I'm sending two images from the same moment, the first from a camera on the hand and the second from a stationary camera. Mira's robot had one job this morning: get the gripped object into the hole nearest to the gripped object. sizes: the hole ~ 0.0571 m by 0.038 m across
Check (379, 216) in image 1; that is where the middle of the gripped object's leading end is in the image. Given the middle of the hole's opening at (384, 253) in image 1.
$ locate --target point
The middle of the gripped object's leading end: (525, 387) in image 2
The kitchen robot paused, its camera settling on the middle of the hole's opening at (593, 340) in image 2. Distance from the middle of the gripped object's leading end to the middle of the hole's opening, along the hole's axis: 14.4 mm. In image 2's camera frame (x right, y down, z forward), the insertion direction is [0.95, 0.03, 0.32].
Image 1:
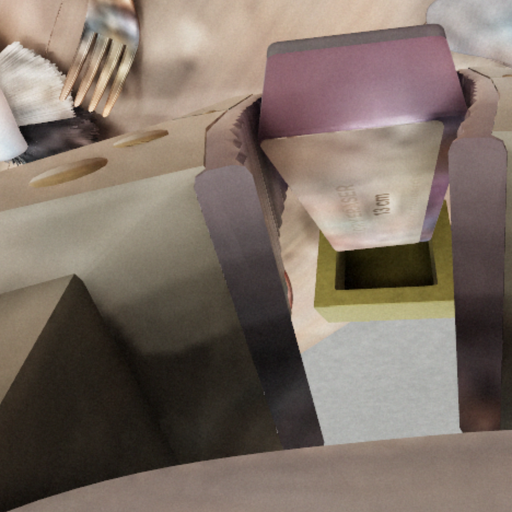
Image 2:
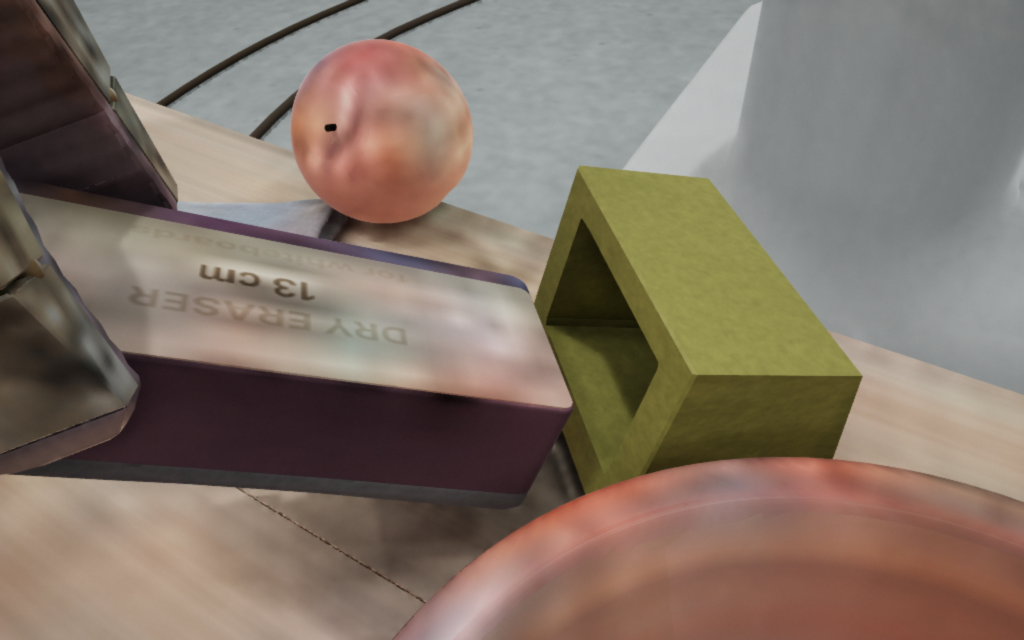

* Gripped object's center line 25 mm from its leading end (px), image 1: (377, 202)
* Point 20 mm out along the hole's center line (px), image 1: (381, 240)
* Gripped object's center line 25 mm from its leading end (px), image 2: (433, 375)
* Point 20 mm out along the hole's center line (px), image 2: (518, 338)
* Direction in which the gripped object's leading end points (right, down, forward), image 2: [0.91, 0.16, 0.38]
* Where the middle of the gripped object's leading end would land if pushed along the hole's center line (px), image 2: (576, 387)
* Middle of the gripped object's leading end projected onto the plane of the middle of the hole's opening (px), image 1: (381, 226)
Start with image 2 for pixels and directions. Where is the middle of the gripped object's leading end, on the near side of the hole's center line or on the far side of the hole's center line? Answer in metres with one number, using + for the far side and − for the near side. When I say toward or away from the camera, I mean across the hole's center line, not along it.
0.0105
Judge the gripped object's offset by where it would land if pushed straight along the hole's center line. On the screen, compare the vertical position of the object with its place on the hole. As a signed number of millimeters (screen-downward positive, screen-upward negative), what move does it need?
-12.3 mm
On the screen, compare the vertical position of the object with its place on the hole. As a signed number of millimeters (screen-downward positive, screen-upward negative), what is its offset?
+12.3 mm
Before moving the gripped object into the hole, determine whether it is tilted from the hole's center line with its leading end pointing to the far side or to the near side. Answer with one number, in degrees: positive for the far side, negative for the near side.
4
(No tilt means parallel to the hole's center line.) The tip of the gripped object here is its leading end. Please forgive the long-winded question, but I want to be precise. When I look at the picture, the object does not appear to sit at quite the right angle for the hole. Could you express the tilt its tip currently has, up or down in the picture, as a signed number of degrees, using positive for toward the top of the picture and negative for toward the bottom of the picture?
-7°
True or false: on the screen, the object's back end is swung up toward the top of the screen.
True
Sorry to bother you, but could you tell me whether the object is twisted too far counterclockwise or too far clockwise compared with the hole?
Counterclockwise
